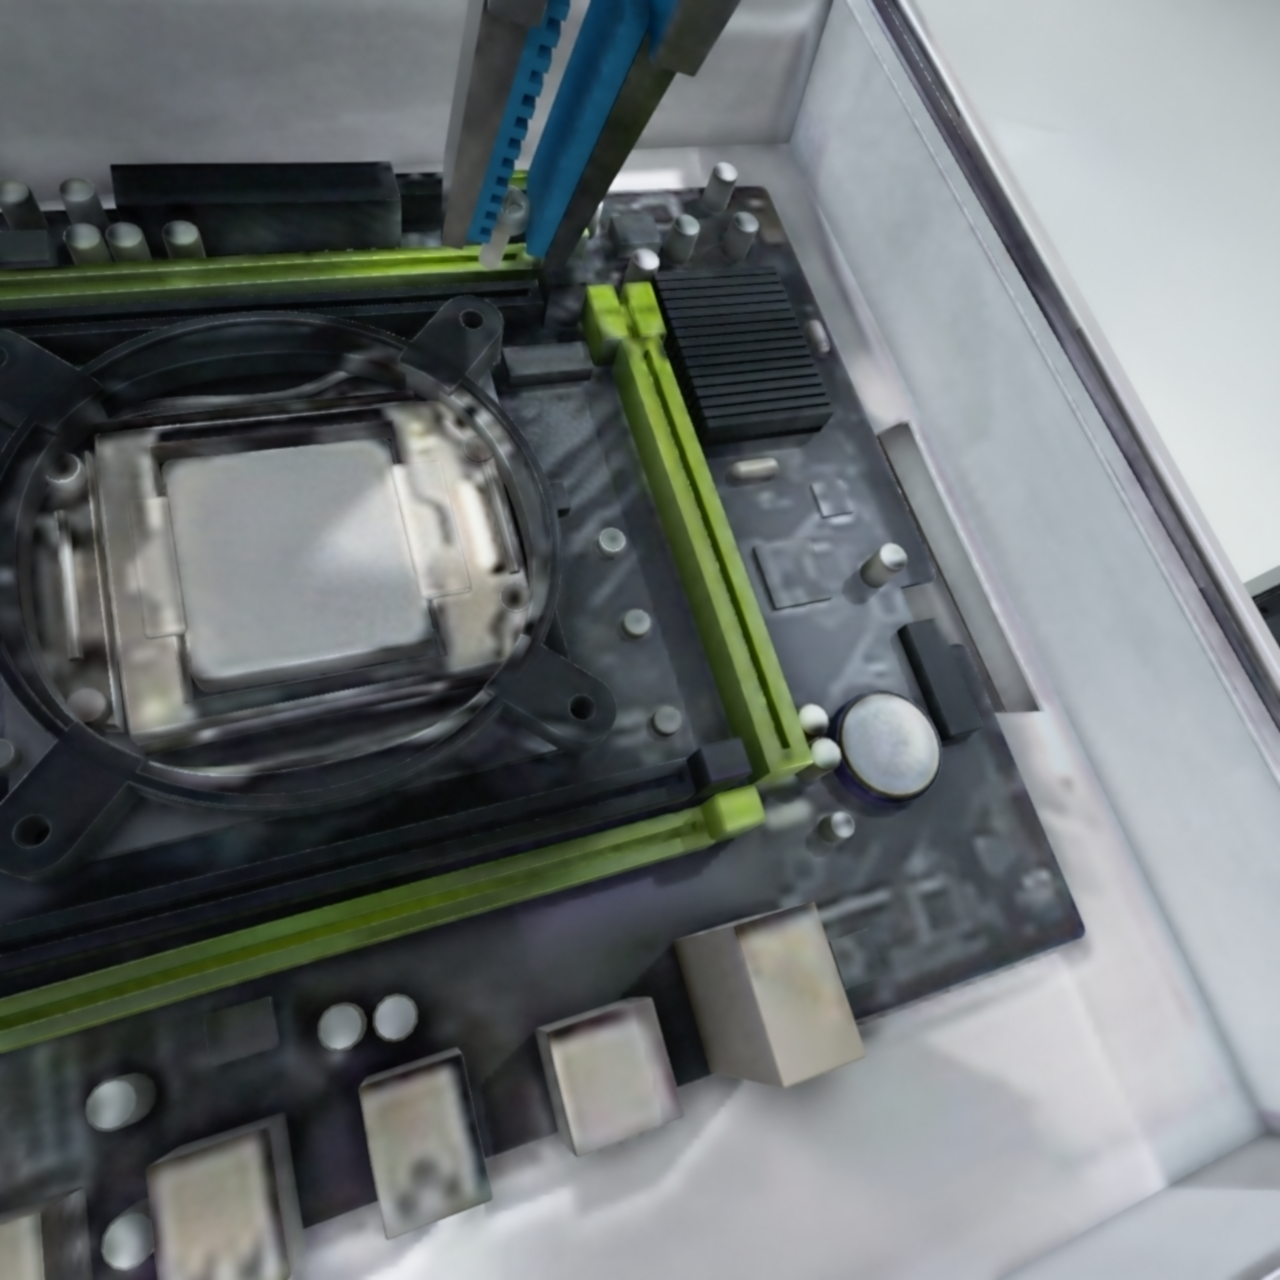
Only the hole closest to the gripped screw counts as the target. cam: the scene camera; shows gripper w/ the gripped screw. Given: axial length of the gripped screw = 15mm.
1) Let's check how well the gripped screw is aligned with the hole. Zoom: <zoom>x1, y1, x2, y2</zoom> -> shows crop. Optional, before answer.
<zoom>330, 100, 570, 340</zoom>
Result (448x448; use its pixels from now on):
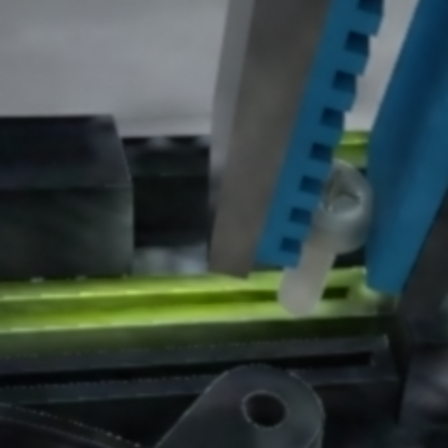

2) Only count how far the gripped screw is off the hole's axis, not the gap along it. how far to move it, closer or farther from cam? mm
closer, 2.5 mm

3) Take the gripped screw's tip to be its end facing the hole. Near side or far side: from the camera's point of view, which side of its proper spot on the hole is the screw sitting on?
Far side

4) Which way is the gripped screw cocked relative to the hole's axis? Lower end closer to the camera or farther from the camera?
Farther

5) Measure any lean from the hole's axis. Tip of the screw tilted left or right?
Left

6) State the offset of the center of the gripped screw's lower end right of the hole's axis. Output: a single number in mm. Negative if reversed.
+2.0

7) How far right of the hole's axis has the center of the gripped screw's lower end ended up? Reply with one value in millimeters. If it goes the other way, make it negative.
+2.0
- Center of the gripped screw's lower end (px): (296, 301)
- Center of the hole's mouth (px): (265, 409)
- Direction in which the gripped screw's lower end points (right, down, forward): [-0.36, 0.27, 0.89]
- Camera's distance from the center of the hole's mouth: 18.4 cm
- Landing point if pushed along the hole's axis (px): (287, 393)
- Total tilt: 9 degrees
